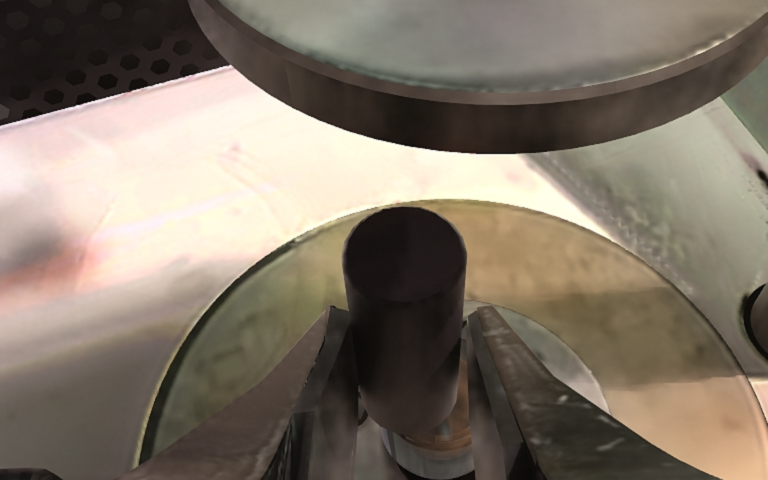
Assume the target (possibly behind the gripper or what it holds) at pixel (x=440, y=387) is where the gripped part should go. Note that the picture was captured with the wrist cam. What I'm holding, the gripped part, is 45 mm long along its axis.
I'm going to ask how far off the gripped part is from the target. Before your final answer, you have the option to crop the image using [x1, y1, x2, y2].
[240, 100, 620, 480]
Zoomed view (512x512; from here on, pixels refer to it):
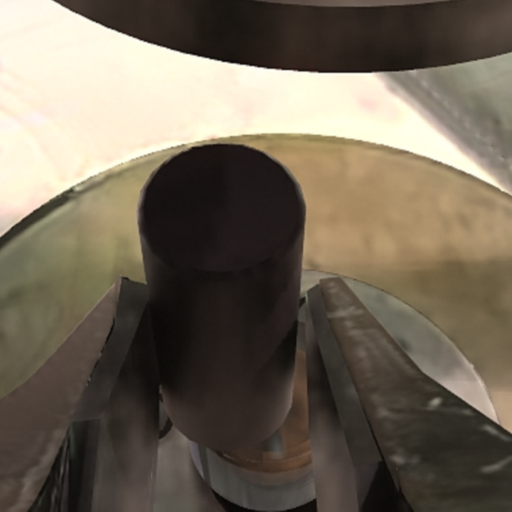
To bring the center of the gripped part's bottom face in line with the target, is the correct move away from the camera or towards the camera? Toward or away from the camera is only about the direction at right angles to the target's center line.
Away
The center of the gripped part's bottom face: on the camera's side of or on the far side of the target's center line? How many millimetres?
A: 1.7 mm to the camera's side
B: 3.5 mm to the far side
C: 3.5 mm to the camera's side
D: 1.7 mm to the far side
C
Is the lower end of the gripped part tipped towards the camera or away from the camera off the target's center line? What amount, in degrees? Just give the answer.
0°
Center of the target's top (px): [269, 387]
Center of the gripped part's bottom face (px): [227, 391]
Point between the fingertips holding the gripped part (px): [223, 273]
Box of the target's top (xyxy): [186, 313, 354, 467]
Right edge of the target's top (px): [355, 388]
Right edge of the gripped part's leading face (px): [293, 391]
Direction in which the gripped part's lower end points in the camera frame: [0.04, 0.58, 0.81]
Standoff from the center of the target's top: 5.8 mm
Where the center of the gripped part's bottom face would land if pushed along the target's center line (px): [227, 408]
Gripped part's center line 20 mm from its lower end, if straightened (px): [225, 320]
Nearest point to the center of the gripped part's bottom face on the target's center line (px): [270, 368]
